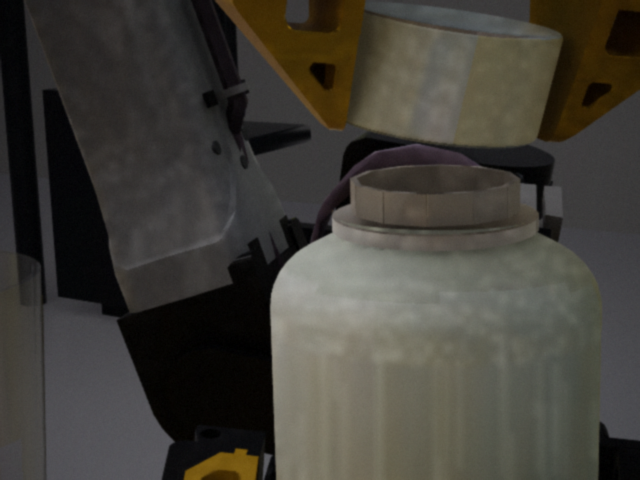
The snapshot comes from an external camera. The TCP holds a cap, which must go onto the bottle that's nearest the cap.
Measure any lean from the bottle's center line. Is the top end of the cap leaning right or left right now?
Right
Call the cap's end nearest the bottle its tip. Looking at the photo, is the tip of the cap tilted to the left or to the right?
To the left.
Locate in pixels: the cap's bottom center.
x=432, y=127
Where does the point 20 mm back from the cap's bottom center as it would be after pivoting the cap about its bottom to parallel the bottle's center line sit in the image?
x=432, y=31
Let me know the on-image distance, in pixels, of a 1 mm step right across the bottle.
4.7
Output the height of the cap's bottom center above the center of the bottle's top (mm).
11 mm
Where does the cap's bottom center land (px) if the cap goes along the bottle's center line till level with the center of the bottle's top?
x=433, y=178
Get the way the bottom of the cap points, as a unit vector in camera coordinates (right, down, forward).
[-0.14, 0.95, 0.27]
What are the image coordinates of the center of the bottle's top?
x=433, y=178
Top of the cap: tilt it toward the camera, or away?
Away
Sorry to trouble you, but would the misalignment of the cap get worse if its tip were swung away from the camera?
Yes
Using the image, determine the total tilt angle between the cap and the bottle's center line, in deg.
10.0°
